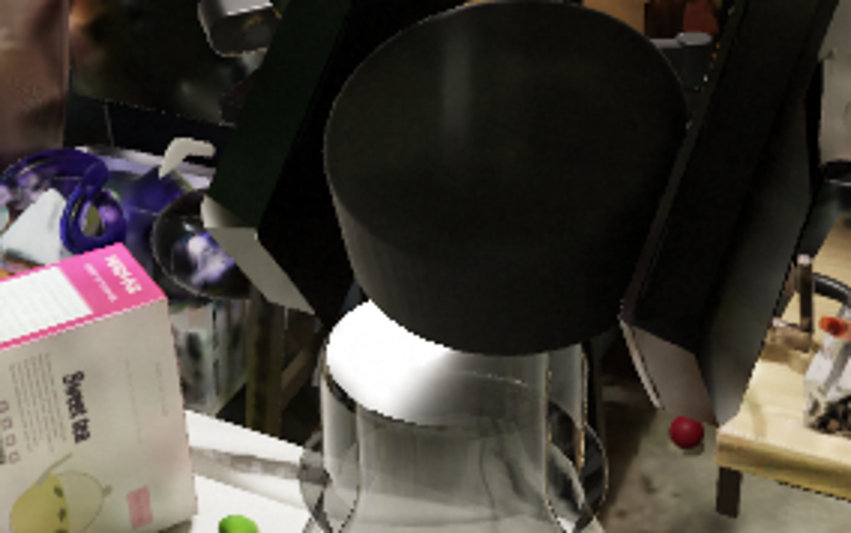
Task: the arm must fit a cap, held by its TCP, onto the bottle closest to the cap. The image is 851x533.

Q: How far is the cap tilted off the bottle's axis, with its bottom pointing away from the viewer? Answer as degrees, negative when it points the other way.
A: 20.2

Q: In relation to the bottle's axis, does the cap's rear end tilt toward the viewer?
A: yes

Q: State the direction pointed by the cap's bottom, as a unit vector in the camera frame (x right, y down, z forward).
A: [0.13, 0.65, 0.75]

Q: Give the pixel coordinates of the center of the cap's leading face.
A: (519,216)

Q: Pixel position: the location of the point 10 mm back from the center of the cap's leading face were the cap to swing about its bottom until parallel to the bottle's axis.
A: (520,111)

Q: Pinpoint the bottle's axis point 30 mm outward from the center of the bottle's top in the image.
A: (446,41)

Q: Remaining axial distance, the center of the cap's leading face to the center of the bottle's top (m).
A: 0.0139 m

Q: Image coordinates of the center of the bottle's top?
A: (451,347)

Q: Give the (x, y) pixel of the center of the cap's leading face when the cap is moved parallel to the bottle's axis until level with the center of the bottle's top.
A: (518,351)

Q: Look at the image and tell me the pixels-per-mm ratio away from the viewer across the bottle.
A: 6.0

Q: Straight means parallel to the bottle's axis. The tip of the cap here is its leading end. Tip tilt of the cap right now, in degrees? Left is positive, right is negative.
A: -7.2°

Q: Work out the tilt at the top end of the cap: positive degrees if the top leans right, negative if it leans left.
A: -7.2°

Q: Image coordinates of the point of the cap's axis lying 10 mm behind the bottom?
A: (506,136)

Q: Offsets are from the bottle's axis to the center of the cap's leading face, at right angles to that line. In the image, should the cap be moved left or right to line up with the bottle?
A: Left

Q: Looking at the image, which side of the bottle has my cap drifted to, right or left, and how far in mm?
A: Right, 6.1 mm
